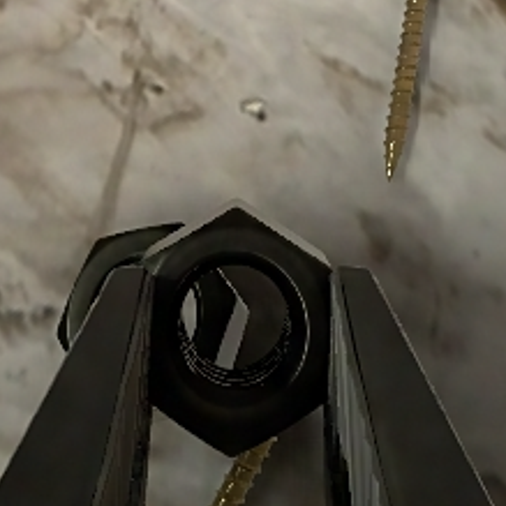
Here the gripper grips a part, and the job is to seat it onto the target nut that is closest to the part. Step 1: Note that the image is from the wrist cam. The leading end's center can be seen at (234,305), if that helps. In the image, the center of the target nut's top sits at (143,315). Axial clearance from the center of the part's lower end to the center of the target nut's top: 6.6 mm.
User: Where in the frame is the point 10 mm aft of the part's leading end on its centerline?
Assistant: (234,326)

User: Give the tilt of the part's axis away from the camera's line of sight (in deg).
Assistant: 11

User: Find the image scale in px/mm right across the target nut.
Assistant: 7.8

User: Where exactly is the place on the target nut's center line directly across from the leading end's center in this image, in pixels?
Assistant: (130,305)

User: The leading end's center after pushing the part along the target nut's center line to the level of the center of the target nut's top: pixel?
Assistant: (243,315)

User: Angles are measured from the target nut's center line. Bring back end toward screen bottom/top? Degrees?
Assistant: Toward screen top, 21°

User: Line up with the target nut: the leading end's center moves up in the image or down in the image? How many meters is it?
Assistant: 0.000 m

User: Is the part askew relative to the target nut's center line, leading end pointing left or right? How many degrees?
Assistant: 8° left

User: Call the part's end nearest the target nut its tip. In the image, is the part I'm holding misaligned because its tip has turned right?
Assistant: No

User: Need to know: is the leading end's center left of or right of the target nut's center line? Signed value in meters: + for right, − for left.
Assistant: 0.013

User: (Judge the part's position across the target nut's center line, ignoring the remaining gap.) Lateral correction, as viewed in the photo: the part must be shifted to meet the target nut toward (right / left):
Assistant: Left

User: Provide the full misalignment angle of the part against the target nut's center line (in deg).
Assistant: 22
